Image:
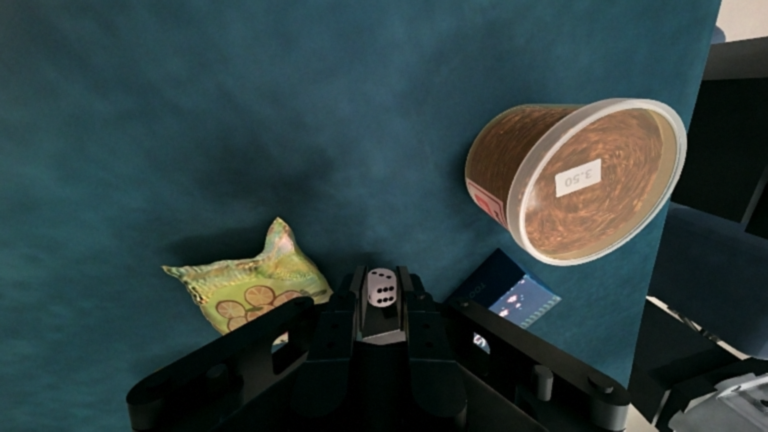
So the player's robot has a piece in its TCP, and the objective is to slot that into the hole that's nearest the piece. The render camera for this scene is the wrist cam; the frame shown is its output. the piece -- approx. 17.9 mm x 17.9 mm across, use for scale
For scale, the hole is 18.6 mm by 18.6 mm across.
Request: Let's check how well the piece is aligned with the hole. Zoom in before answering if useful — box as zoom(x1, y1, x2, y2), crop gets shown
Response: zoom(300, 260, 420, 380)
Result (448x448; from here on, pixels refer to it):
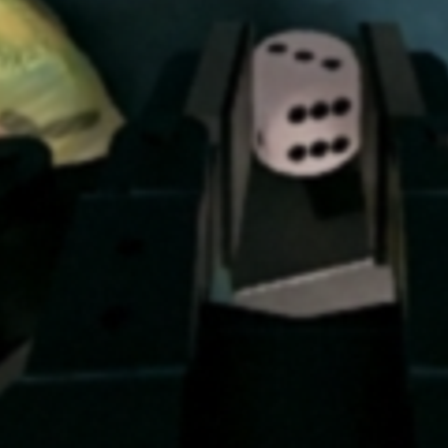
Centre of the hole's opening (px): (350, 171)
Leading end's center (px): (303, 143)
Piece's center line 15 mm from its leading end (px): (303, 70)
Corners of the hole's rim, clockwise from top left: (290, 144), (381, 126), (415, 199), (316, 221)
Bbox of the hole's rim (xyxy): [290, 126, 415, 221]
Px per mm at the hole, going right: 5.4
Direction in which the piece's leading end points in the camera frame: [-0.01, 0.95, 0.30]
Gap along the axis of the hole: 10 mm
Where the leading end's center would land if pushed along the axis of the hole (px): (303, 185)
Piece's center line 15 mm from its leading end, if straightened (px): (303, 78)

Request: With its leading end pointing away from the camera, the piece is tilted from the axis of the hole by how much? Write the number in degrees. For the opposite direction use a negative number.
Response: -8.7

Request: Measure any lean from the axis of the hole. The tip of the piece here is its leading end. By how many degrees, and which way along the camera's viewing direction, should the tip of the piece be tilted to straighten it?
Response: 8.7° away from the camera

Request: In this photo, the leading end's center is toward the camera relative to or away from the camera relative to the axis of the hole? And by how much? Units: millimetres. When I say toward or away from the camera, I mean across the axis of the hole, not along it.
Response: Toward, 4 mm

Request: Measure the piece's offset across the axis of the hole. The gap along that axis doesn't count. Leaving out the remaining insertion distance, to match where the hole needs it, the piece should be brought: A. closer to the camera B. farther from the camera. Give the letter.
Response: B

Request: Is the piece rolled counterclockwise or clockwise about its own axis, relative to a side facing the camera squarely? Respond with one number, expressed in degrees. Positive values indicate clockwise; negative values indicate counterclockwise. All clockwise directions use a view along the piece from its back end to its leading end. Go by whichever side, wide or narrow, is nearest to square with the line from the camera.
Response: -17.5

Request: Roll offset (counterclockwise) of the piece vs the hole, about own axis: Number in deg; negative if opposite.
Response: 2.0

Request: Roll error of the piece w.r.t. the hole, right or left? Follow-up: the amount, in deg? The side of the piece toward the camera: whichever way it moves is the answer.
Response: Right, 2.0 deg

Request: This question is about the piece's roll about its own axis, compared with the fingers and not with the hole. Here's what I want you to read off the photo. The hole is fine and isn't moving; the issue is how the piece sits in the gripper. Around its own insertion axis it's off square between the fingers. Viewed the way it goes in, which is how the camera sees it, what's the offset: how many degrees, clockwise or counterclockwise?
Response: 17.7 degrees counterclockwise

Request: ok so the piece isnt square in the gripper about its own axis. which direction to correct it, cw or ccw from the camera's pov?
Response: cw

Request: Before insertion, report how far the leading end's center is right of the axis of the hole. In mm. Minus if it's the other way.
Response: -9

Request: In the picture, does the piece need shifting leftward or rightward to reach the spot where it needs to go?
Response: It needs shifting rightward.
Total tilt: 8.7 deg
